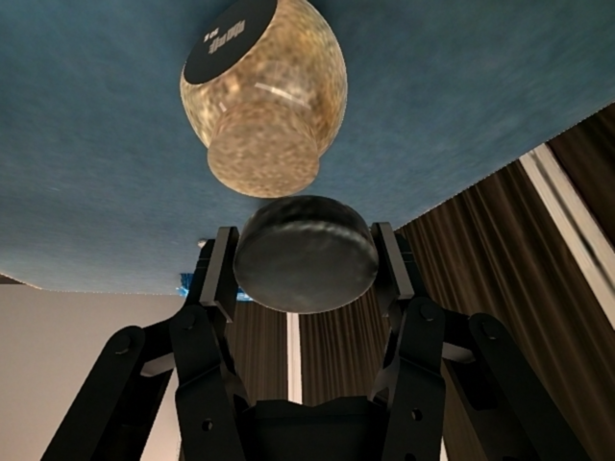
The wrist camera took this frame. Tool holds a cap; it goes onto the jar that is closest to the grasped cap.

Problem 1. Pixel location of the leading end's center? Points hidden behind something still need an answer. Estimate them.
[305, 250]

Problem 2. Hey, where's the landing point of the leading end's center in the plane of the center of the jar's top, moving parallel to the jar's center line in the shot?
[302, 186]

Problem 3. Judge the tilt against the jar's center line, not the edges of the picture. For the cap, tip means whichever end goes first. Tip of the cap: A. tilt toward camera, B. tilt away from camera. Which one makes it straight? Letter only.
A

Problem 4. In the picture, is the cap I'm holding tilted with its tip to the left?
No

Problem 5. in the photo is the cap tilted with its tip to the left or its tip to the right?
right

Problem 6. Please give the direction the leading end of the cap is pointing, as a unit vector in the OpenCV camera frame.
[-0.04, -0.65, 0.76]

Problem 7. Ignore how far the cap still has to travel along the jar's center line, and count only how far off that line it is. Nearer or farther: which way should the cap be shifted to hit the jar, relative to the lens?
Nearer

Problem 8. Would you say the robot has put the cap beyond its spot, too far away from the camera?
Yes

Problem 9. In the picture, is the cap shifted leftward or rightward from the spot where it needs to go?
It's shifted rightward.

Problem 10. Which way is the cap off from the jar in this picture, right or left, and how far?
Right, 19.4 mm

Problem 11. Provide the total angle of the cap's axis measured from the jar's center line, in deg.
24
